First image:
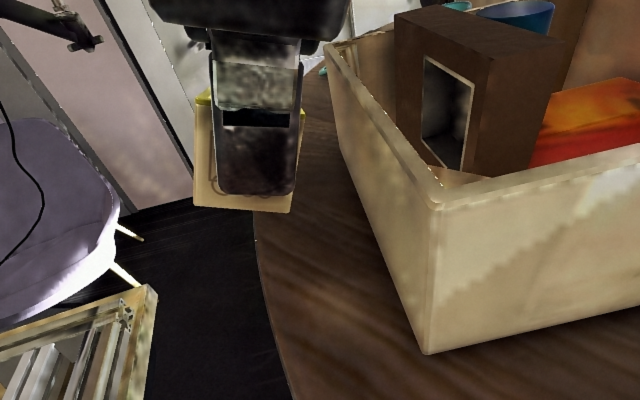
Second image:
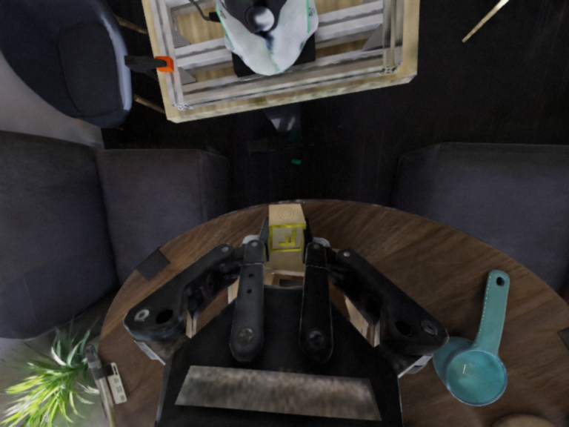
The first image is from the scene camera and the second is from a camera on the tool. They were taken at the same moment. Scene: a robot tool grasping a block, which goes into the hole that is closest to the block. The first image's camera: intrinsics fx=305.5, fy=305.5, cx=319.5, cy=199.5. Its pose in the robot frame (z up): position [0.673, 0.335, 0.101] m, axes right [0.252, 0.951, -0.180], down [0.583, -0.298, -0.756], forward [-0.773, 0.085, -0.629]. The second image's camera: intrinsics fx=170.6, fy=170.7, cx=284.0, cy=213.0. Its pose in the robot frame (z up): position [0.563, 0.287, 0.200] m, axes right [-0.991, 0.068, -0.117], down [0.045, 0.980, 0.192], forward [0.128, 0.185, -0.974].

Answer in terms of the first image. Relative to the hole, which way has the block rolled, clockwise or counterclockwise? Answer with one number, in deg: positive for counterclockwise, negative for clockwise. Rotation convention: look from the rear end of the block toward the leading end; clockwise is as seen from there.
12.4
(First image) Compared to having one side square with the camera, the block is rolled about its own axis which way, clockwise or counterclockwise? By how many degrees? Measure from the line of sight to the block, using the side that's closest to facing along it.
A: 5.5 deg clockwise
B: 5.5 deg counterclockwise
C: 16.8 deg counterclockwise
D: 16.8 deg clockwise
D
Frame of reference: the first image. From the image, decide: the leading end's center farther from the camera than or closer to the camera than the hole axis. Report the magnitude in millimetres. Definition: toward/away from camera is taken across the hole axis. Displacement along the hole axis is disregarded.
11 mm closer
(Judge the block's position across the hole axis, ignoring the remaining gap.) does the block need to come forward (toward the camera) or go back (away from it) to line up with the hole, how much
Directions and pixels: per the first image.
back, 11 mm
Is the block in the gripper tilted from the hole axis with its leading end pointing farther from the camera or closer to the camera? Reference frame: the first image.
farther
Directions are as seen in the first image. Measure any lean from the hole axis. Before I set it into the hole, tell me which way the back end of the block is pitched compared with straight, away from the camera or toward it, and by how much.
Toward the camera by 10.8°
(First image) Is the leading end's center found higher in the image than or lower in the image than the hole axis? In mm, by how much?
0 mm
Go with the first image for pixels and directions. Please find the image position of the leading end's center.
(292, 153)
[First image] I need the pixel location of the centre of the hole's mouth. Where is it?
(441, 118)
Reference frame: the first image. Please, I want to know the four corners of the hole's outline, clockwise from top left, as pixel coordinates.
(425, 58), (471, 87), (458, 180), (421, 138)
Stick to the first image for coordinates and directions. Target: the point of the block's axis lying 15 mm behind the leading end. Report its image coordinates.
(246, 147)
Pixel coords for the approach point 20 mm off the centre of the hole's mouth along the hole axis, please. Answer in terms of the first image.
(388, 131)
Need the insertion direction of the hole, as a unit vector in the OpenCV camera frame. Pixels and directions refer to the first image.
[0.97, -0.24, 0.01]
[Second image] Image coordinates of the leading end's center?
(285, 239)
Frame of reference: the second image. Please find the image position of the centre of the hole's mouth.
(292, 289)
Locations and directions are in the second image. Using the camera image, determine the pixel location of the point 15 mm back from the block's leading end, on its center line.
(285, 226)
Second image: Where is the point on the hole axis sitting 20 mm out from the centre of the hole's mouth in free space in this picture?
(293, 271)
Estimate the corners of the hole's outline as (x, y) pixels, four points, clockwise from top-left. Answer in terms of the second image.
(279, 278), (308, 281), (308, 303), (273, 299)
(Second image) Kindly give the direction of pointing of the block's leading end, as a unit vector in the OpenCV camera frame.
[0.00, 0.82, 0.57]
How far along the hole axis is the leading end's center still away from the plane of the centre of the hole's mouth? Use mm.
56 mm
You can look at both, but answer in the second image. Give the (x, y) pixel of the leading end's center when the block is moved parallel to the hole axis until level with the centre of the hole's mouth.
(283, 292)
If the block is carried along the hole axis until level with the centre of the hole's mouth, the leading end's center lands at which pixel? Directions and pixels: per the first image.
(455, 113)
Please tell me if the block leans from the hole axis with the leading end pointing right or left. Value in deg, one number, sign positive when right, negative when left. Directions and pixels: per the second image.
0.4
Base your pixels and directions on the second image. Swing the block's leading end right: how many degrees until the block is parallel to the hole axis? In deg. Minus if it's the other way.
-0.4
